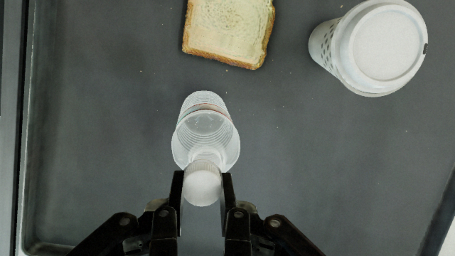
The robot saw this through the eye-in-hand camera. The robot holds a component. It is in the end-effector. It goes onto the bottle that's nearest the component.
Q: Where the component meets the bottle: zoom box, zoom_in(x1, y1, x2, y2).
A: zoom_in(140, 140, 240, 240)
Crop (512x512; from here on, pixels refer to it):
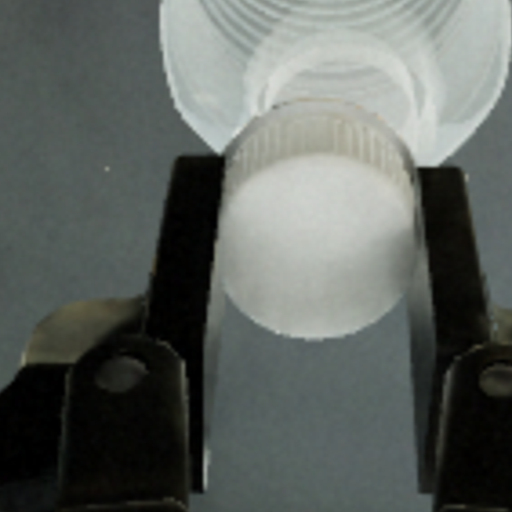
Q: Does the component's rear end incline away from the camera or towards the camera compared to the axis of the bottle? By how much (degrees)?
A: 2 degrees away
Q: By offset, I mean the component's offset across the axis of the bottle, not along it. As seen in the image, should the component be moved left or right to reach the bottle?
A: Right
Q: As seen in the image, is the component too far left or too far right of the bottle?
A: Too far left
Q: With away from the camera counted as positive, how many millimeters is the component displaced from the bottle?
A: 2 mm
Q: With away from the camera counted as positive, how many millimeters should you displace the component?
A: -2 mm
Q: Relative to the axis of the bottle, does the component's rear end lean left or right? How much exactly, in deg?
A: 1 degree right
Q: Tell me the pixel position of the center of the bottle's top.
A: (341, 133)
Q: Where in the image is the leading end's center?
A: (316, 191)
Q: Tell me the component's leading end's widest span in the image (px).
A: 207
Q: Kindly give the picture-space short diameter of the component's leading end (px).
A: 186
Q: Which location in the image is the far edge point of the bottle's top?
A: (341, 205)
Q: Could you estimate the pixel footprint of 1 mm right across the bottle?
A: 7.1
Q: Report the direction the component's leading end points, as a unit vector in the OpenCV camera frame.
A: [-0.09, -0.29, 0.95]
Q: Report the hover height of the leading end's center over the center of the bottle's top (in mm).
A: 15
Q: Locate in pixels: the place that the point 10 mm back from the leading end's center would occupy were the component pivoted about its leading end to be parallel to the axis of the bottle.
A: (316, 224)
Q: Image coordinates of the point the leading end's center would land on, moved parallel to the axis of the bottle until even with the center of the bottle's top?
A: (316, 147)
